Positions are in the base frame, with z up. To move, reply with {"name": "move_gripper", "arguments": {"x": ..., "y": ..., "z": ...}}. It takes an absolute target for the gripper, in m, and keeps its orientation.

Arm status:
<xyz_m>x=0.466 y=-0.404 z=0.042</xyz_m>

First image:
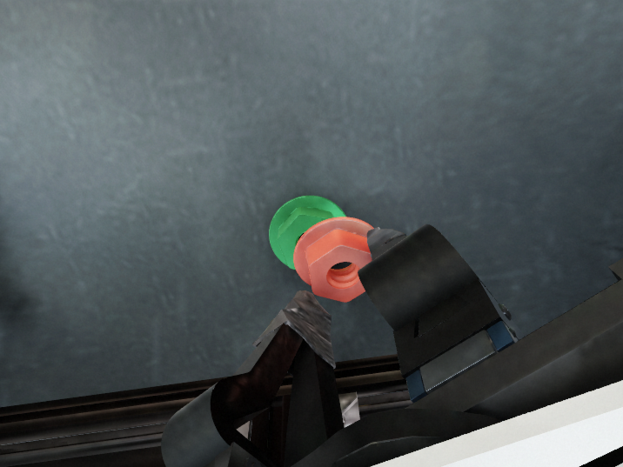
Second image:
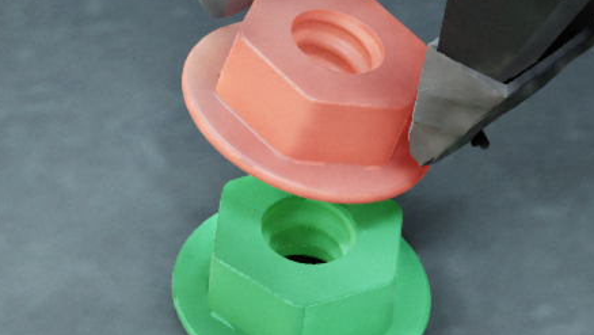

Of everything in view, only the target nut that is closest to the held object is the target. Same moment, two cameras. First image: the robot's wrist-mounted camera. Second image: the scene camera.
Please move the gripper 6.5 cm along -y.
{"name": "move_gripper", "arguments": {"x": 0.466, "y": -0.469, "z": 0.042}}
